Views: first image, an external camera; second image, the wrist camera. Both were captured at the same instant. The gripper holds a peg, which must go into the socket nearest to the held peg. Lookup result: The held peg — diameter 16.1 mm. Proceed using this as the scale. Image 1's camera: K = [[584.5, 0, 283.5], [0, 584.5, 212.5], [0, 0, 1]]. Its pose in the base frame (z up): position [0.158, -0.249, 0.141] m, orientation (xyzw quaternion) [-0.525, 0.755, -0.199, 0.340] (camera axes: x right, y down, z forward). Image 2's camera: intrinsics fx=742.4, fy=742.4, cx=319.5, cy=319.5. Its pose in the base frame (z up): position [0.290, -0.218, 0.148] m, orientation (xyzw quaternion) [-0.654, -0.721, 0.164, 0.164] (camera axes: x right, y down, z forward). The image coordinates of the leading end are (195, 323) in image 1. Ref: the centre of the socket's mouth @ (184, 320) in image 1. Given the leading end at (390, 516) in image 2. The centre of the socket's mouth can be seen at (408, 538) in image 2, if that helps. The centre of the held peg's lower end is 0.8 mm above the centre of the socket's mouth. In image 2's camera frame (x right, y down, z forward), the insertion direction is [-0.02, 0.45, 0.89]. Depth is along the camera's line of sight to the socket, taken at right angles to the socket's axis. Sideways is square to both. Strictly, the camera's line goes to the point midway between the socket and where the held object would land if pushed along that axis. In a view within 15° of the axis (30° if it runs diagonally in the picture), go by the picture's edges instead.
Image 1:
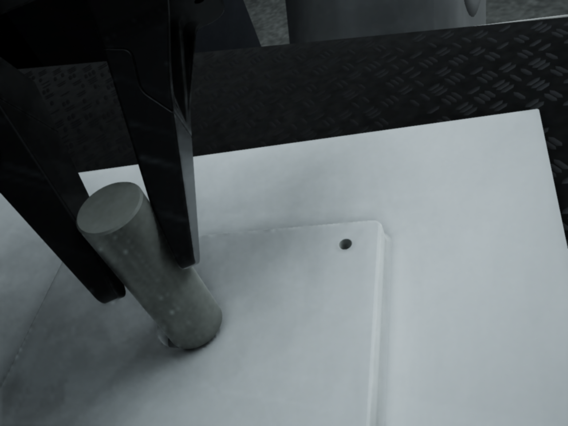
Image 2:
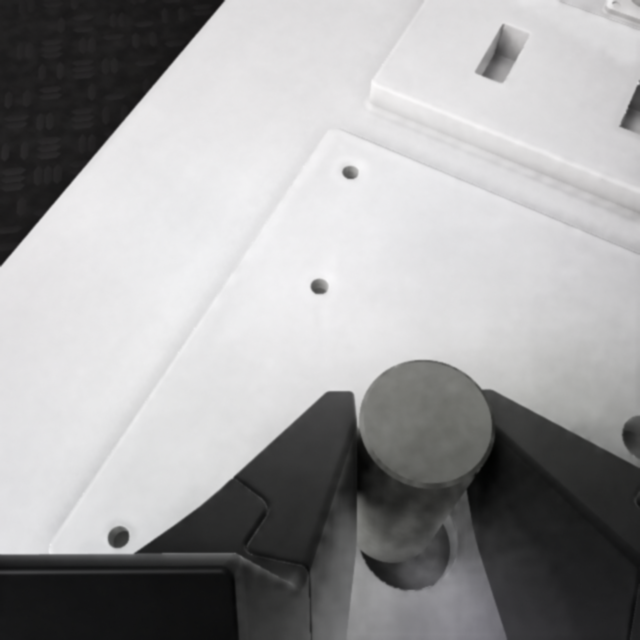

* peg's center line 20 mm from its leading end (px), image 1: (165, 283)
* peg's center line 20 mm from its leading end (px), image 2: (402, 486)
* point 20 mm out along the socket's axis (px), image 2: (425, 513)
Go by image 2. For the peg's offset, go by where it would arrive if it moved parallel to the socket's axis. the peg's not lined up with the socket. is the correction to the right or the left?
to the right
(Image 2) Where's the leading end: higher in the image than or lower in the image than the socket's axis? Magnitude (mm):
3.7 mm higher
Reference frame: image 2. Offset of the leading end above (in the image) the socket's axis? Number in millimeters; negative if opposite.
3.7
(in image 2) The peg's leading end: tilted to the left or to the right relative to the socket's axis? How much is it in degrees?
1 degree right
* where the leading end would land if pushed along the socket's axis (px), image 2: (390, 517)
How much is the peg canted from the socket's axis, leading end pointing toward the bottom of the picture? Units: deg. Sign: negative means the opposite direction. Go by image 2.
1
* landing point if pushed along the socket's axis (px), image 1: (197, 325)
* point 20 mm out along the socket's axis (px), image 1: (152, 279)
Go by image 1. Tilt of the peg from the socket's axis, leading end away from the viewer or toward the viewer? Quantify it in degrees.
1 degree away
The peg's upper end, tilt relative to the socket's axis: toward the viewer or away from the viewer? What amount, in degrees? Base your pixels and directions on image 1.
1 degree toward
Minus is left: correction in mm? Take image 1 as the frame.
-1.8 mm
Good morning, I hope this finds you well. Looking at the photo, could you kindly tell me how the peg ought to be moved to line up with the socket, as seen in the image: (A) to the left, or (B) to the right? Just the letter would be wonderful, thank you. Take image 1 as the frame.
A
